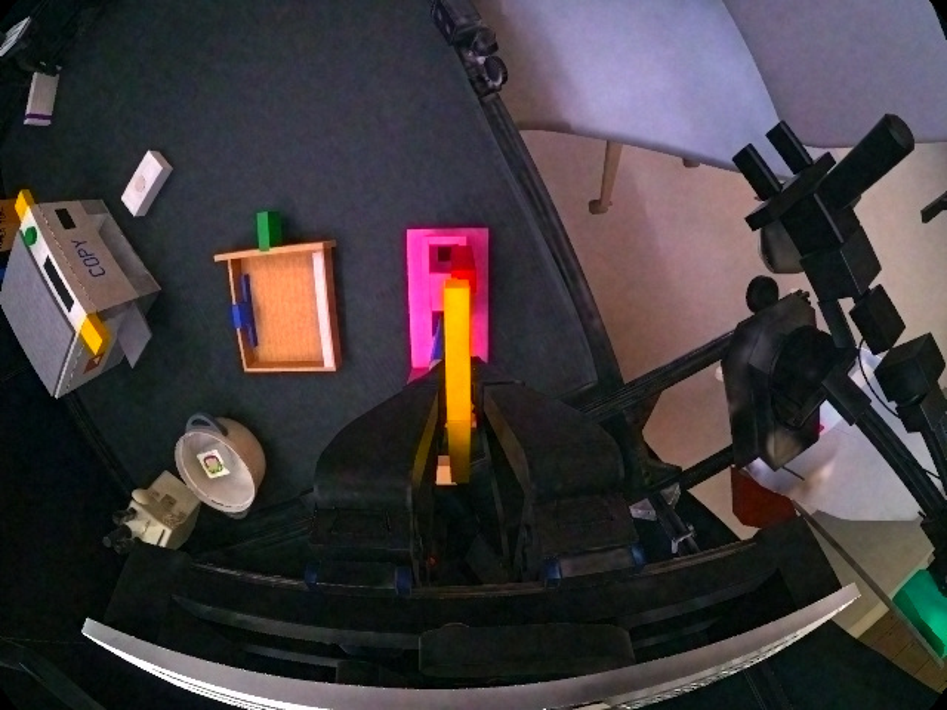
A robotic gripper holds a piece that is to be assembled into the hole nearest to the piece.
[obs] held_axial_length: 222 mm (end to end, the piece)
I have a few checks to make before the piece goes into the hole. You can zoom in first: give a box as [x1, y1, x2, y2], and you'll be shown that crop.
[370, 180, 520, 330]
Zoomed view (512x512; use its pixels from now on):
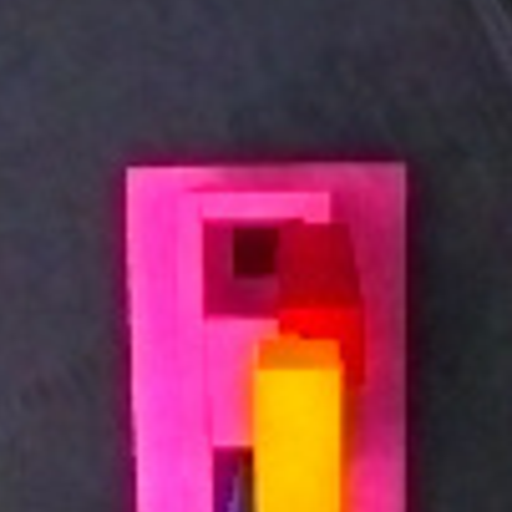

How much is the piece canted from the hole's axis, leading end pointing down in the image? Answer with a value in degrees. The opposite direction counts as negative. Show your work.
Leading end at [313, 257]
50 mm back along its center line: [319, 330]
If it were straight, that would be at [314, 279]
The difference has a component of 50.9 px down in the image
At about 5.48 px/mm, that's 50.9 / 5.48 = 9.3 mm
Its tail end leans asin(9.3 / 50) = 11° that way, so its leading end points up in the image
Answer: -11

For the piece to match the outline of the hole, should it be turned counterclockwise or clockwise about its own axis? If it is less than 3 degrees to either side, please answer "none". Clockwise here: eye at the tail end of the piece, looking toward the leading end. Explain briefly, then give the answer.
Across its leading end, its midline runs from [278, 258] to [348, 257]
Matched to the hole, that would run from [278, 258] to [348, 257]
So it's rolled about 0°
Answer: none

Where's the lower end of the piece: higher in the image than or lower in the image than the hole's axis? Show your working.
Leading end at [313, 257], hole at [253, 269]
Gap along the axis ≈ 2.9 mm
Pushed straight in, it lands at [313, 256]
Its miss has a component of 12.3 px up in the image
Scale that way ≈ 4.54 px/mm
Offset = 12.3 / 4.54 = 2.7 mm
Answer: higher

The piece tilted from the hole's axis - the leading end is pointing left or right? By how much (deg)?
1 degree left
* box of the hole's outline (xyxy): [202, 219, 304, 320]
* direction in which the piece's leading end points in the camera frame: [-0.05, -0.49, 0.87]
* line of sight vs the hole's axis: 6 degrees
